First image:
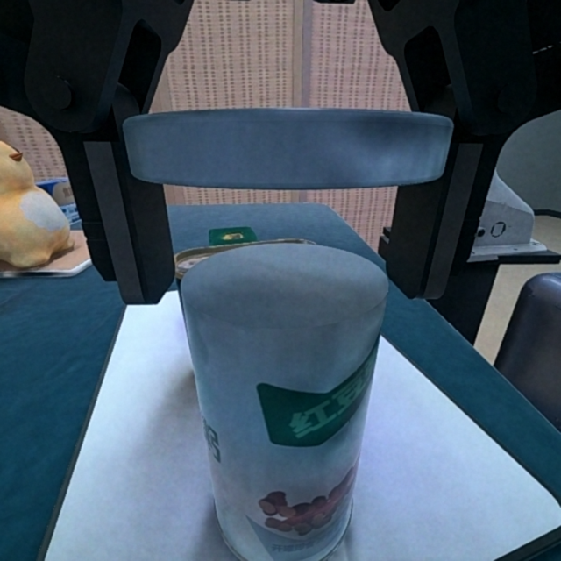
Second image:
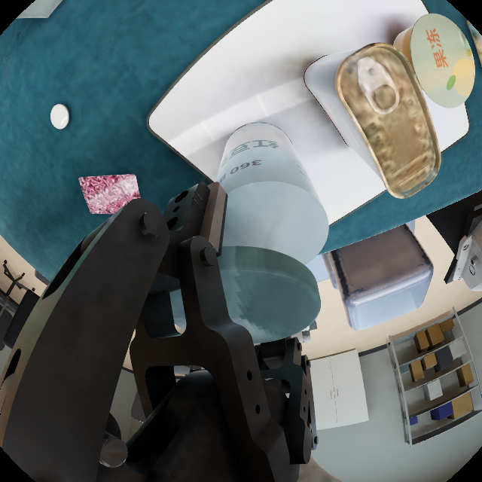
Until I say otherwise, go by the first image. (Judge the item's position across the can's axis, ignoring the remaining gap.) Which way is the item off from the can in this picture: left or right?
right

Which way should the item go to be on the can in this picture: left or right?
left

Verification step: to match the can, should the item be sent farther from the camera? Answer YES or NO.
YES

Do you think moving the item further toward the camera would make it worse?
Yes

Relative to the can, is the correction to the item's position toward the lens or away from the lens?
Away from the lens
